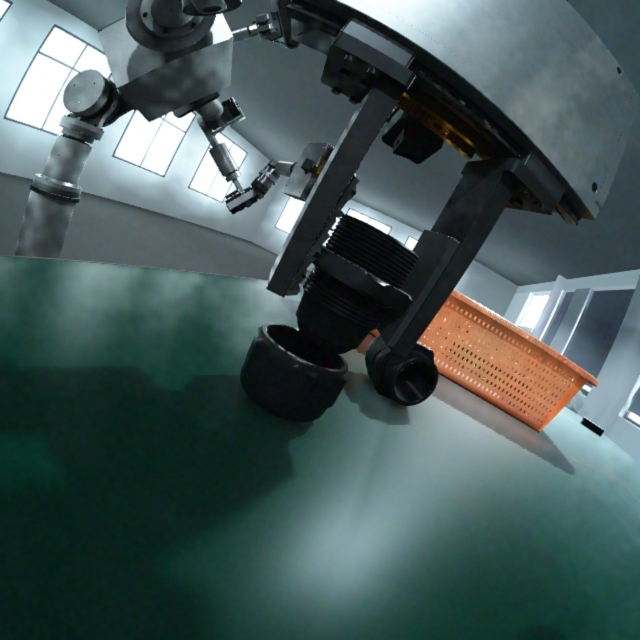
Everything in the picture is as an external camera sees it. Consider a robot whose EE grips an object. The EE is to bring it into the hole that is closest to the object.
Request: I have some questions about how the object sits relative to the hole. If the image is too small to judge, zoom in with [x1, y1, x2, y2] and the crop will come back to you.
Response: [180, 200, 390, 410]
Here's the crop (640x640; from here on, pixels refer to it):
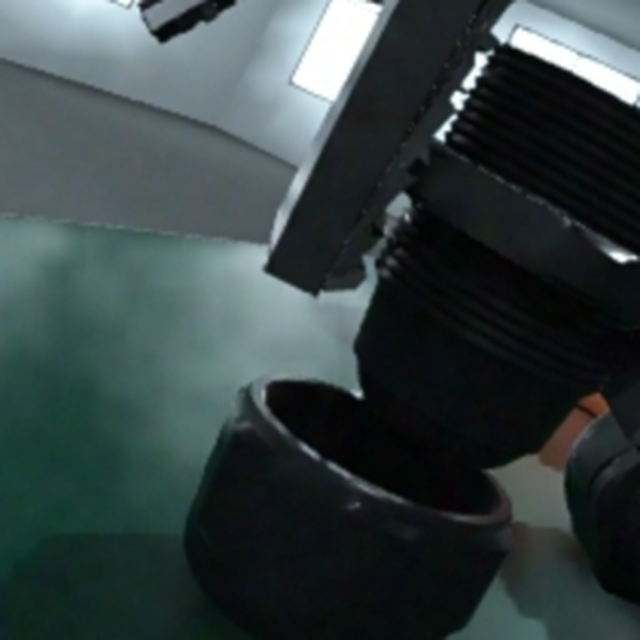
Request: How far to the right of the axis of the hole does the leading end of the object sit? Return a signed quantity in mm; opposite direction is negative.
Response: 4.3
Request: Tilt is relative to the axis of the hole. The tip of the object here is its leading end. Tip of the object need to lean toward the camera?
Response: Yes
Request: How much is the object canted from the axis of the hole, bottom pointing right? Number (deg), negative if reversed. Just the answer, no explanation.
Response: -3
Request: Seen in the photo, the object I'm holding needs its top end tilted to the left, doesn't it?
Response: Yes
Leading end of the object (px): (431, 424)
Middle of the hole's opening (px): (383, 443)
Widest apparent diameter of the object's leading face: 177 px
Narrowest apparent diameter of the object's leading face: 50 px
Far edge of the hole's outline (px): (399, 416)
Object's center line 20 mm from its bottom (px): (509, 288)
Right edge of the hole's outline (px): (498, 502)
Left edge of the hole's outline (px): (270, 385)
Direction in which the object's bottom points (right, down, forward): [-0.48, 0.85, 0.23]
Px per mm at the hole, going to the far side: 2.2
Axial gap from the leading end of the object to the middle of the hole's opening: 5.3 mm
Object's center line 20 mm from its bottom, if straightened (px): (503, 284)
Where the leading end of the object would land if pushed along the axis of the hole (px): (412, 459)
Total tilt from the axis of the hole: 4 deg
